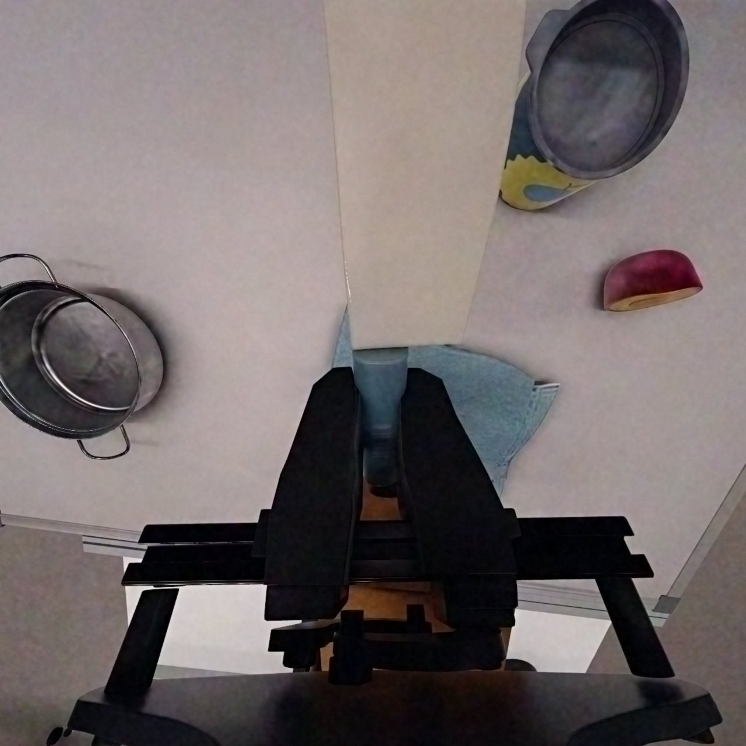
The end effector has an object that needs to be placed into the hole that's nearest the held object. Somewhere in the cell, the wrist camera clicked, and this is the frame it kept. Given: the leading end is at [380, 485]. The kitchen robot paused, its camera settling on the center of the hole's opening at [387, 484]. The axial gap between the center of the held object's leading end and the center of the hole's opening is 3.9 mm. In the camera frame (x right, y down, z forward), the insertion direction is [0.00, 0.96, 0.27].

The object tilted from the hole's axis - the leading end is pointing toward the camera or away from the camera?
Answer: away
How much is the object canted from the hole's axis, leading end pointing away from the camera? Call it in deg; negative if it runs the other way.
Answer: 26.0
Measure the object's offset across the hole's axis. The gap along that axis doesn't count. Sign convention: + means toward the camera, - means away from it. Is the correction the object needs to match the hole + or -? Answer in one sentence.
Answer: The correction is -.
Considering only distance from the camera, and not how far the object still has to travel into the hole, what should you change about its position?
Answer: Move it farther from the camera
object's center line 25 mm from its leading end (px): [380, 450]
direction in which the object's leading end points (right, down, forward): [0.02, 0.75, 0.66]
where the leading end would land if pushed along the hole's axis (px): [380, 493]
